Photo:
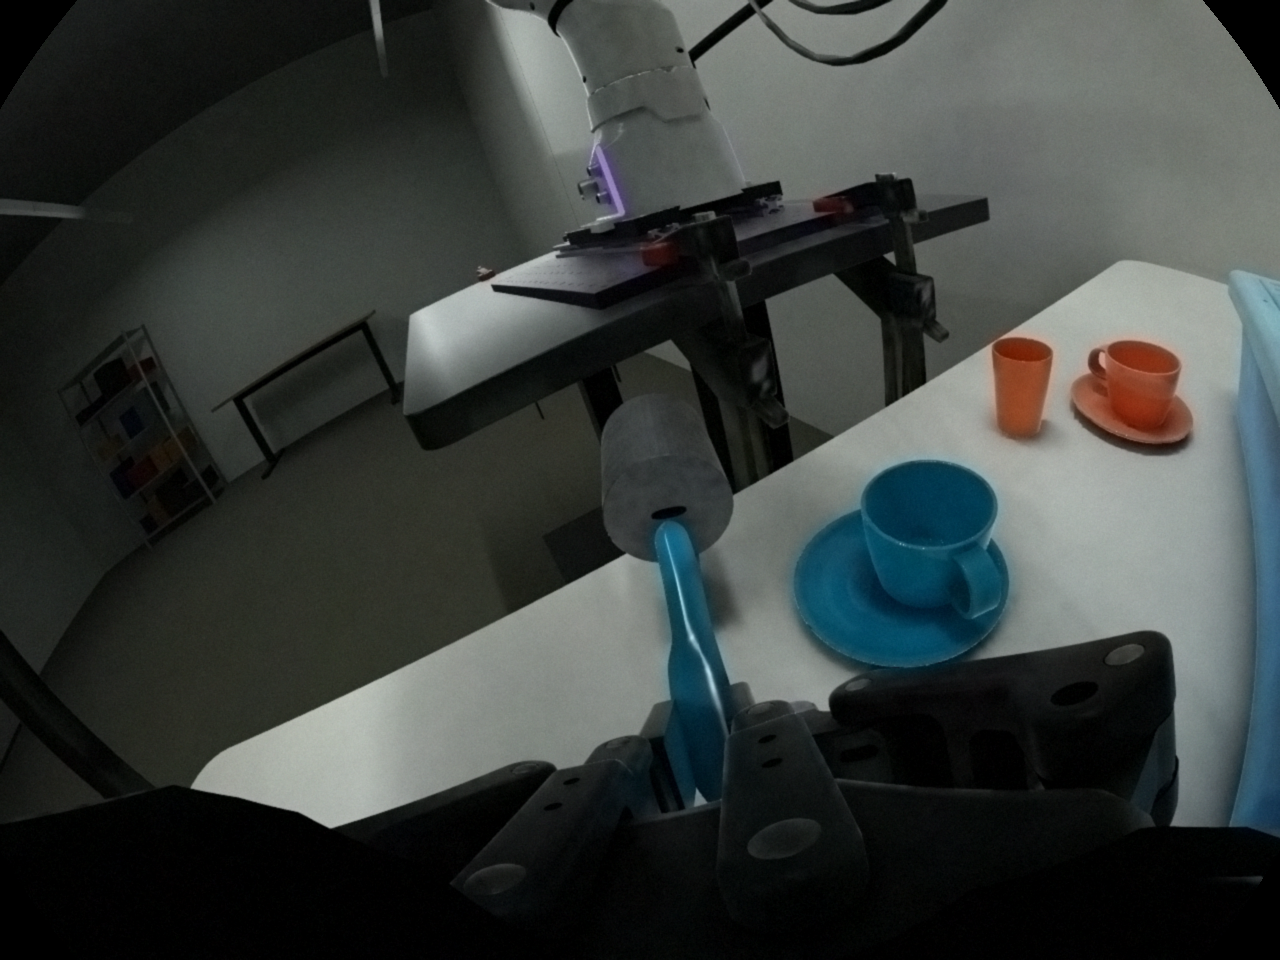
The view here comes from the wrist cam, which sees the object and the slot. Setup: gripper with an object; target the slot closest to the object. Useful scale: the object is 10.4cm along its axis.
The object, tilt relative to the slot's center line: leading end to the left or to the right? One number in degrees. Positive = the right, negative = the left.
-1
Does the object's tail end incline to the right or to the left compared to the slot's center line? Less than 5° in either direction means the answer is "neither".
neither
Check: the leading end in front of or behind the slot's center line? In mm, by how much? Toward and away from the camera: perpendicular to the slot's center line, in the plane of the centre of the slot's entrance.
in front, 1.9 mm
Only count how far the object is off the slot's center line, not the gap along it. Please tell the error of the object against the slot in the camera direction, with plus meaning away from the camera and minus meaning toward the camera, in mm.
-1.9 mm
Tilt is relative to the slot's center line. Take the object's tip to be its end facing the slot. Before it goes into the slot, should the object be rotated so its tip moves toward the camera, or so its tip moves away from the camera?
It should be rotated so its tip moves away from the camera.
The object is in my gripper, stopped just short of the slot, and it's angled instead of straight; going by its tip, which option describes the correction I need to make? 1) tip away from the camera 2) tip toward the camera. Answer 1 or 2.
1
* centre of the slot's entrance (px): (668, 512)
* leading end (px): (667, 522)
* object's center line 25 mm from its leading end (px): (680, 580)
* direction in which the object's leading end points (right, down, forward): [-0.13, -0.67, 0.73]
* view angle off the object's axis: 48°
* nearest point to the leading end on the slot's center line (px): (671, 526)
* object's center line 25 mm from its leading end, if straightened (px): (677, 570)
